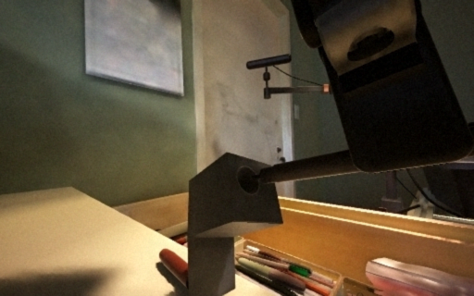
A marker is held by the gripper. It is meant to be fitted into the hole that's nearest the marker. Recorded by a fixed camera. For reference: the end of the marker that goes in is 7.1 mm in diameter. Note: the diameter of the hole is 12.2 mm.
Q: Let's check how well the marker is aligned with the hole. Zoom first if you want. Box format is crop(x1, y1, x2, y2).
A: crop(220, 120, 330, 230)
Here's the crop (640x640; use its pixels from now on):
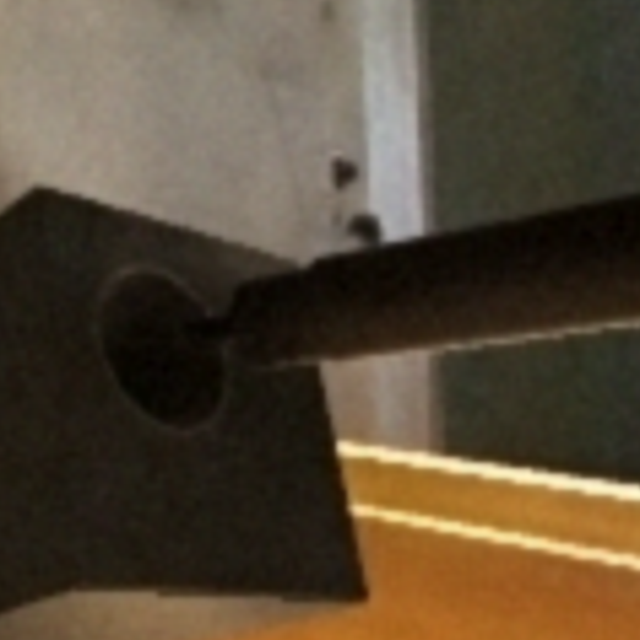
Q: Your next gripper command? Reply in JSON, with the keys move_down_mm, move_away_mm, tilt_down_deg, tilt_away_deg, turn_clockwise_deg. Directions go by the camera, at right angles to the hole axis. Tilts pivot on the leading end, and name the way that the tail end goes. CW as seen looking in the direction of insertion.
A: {"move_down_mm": 0.2, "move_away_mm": -0.4, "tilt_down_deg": -15, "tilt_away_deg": -3, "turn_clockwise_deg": 0}
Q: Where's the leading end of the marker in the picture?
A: x=182, y=335
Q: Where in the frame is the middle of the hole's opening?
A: x=164, y=347
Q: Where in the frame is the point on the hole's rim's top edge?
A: x=125, y=273
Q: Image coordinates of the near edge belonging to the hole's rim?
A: x=112, y=375
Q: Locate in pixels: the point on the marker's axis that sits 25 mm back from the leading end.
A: x=523, y=278
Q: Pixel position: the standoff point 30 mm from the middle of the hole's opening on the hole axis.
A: x=516, y=159
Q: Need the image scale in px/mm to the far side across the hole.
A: 9.1
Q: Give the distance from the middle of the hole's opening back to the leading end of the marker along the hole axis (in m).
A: 0.0017 m
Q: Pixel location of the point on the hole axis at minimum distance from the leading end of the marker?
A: x=180, y=338
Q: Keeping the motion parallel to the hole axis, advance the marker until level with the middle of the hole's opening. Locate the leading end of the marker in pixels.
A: x=166, y=343
